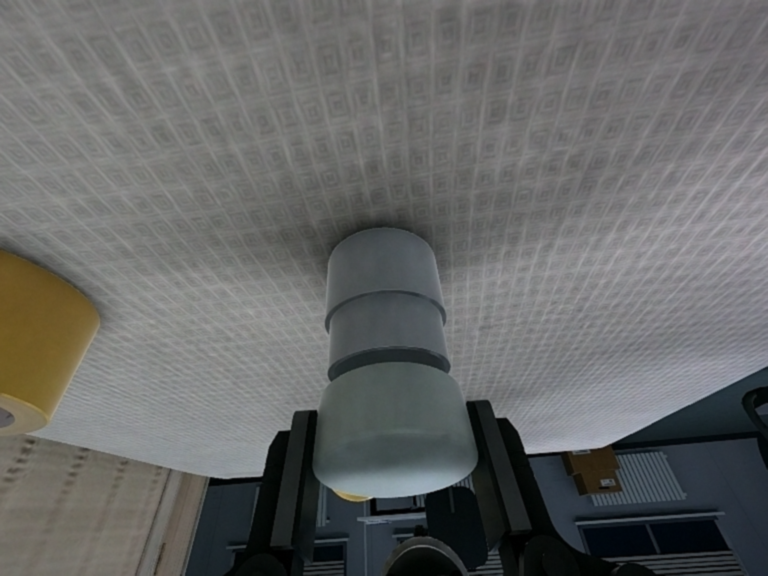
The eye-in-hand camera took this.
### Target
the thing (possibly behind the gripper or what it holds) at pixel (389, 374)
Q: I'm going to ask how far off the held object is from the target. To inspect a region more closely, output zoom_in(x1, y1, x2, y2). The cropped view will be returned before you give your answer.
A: zoom_in(270, 260, 490, 480)
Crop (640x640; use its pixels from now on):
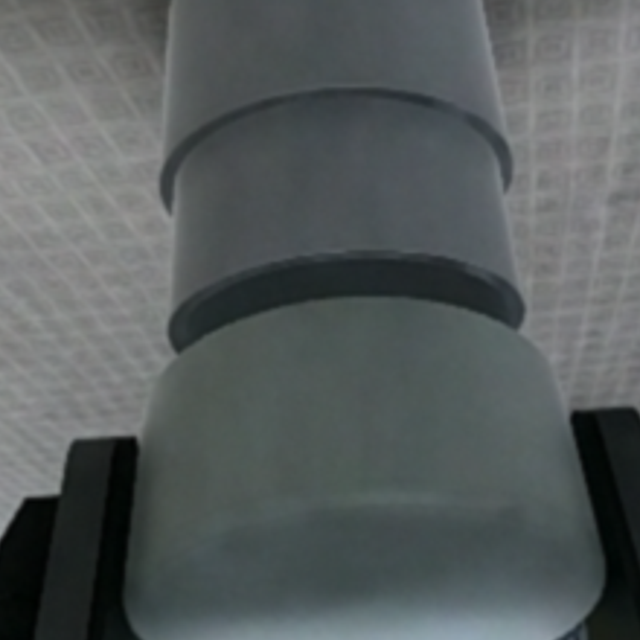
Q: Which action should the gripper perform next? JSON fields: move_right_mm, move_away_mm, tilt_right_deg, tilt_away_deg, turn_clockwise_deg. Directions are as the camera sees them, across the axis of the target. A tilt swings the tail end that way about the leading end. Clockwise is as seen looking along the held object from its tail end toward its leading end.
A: {"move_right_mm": 0.0, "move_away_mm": -4.6, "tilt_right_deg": 0, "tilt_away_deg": 12, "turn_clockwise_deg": 0}
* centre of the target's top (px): (347, 332)
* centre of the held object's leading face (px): (353, 421)
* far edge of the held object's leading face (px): (359, 515)
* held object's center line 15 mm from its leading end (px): (361, 543)
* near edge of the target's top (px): (341, 251)
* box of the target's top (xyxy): [167, 251, 525, 393]
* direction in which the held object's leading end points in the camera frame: [-0.05, -0.66, 0.75]
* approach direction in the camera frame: [-0.06, -0.80, 0.60]
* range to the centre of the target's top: 12.6 cm
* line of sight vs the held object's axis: 61°
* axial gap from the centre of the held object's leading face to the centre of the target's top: 9.7 mm
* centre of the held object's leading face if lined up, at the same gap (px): (352, 409)
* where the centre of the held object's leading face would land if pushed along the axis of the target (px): (348, 346)
